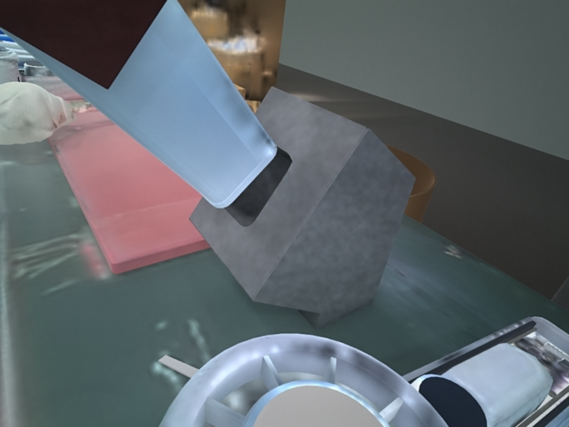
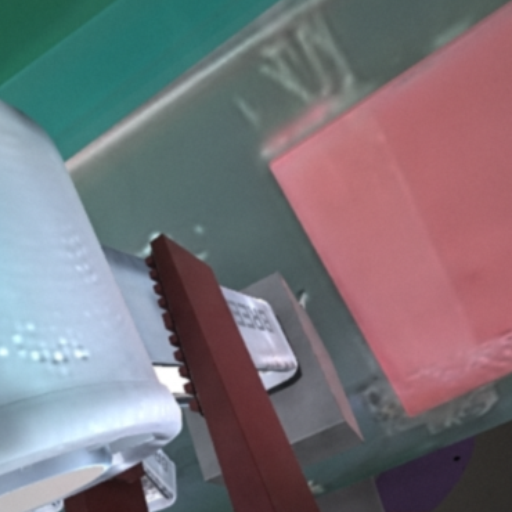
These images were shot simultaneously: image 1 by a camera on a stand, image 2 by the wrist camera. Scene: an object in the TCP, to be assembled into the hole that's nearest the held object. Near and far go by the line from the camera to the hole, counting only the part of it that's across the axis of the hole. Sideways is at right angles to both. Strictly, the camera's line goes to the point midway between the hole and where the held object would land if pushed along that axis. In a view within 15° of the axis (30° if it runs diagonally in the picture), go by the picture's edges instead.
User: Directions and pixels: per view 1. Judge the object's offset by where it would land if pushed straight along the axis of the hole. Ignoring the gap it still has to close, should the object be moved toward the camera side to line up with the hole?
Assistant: Yes
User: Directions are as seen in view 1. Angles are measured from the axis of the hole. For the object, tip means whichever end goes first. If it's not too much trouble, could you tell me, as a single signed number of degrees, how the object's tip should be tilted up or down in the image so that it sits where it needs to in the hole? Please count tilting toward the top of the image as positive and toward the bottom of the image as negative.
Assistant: +13°
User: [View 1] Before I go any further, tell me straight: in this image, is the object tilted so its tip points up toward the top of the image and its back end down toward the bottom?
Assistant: No
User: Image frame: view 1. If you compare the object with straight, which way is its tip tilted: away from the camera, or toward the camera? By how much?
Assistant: Away from the camera, 11 degrees
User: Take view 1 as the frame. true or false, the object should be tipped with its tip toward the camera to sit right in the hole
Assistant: true
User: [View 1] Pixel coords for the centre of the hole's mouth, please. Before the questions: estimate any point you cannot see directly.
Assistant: x=250, y=179
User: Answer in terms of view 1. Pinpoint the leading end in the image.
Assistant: x=230, y=162
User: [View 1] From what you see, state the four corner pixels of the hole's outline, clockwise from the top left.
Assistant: x=253, y=131, x=295, y=158, x=247, y=232, x=212, y=196
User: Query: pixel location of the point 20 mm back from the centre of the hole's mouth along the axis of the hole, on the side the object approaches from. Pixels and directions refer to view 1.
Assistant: x=212, y=158
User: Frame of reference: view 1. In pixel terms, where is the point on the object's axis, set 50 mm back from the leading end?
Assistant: x=137, y=62
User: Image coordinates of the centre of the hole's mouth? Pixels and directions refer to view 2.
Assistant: x=254, y=359
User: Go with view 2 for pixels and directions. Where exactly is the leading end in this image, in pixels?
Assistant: x=250, y=351
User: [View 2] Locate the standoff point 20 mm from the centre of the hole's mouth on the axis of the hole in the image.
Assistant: x=236, y=342
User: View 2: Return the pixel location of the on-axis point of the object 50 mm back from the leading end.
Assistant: x=183, y=343
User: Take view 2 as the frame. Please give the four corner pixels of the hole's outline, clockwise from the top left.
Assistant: x=209, y=342, x=275, y=308, x=305, y=378, x=233, y=412
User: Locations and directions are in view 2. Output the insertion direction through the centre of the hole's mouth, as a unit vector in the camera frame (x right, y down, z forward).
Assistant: [0.43, 0.30, 0.85]
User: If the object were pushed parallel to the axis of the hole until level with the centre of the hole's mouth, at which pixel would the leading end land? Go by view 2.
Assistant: x=259, y=361
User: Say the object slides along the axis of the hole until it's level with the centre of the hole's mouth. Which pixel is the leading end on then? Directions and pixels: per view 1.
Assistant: x=250, y=174
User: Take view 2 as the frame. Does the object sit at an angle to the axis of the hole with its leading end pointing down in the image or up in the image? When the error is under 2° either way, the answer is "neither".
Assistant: Up
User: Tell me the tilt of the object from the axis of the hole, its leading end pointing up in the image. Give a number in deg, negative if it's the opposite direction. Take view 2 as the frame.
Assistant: 16
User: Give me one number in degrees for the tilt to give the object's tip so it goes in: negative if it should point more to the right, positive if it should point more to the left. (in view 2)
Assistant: +4°
